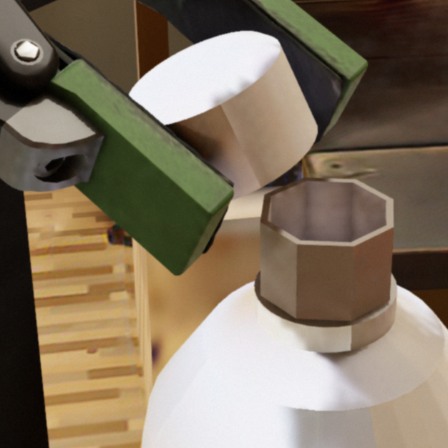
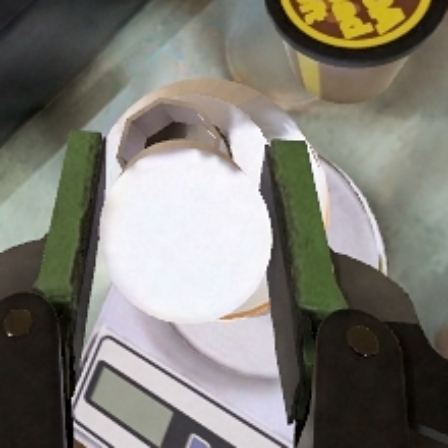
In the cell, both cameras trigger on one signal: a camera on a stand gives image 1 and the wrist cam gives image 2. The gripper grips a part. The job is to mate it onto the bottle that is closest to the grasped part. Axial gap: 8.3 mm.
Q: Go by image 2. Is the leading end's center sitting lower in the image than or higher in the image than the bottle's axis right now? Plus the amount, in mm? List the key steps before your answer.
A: Leading end at [182, 213], bottle at [167, 147]
Gap along the axis ≈ 8.3 mm
Pushed straight on, it lands at [189, 218]
Its miss has a component of 71.7 px down in the image
Scale that way ≈ 4.13 px/mm
Offset = 71.7 / 4.13 = 17.4 mm
Answer: 17.4 mm lower

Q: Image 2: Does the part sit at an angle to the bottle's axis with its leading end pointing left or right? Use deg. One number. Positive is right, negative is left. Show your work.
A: Leading end at [182, 213]
20 mm back along its center line: [184, 237]
If it were straight, that would be at [162, 198]
The difference has a component of 18.8 px right
At about 5.13 px/mm, that's 18.8 / 5.13 = 3.7 mm
Its back end leans asin(3.7 / 20) = 11° that way, so its leading end points left
Answer: -11

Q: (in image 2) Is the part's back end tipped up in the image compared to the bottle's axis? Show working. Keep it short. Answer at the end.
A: Leading end at [182, 213]
20 mm back along its center line: [184, 237]
If it were straight, that would be at [162, 198]
The difference has a component of 38.4 px down in the image
At about 5.43 px/mm, that's 38.4 / 5.43 = 7.1 mm
Its back end leans asin(7.1 / 20) = 21° that way, so its leading end points up in the image
Answer: no
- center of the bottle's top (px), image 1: [327, 210]
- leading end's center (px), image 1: [240, 159]
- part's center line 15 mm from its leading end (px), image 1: [208, 94]
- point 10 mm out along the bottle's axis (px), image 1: [328, 165]
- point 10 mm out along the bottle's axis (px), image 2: [158, 137]
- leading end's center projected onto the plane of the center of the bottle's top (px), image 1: [240, 196]

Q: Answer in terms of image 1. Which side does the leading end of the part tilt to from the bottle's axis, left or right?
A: right
